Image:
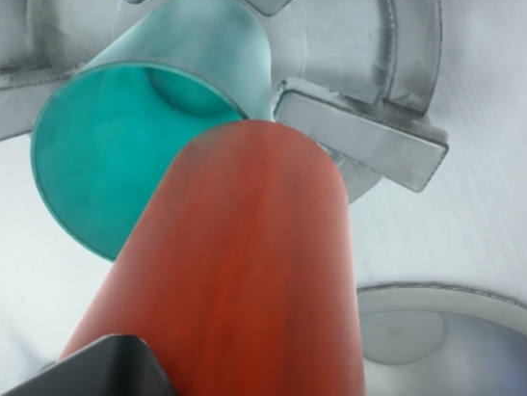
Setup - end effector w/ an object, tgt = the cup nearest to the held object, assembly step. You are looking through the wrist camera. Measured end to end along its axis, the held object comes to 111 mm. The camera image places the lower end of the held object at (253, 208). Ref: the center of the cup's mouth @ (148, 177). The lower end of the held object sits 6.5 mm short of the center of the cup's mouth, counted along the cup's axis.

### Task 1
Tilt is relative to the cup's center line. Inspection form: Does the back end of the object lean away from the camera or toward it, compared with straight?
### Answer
The back end leans 8° toward the camera.
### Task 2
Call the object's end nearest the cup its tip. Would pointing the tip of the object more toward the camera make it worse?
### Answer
No
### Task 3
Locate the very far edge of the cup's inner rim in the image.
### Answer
(125, 263)
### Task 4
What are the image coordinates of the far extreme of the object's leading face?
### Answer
(225, 284)
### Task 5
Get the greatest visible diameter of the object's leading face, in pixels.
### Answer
188 px
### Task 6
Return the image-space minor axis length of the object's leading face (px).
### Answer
169 px
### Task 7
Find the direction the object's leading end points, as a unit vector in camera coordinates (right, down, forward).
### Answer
[0.10, -0.37, 0.92]
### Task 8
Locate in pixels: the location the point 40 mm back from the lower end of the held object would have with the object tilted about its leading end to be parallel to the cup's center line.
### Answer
(222, 378)
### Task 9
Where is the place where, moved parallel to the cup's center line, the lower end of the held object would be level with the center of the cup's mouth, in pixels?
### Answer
(256, 190)
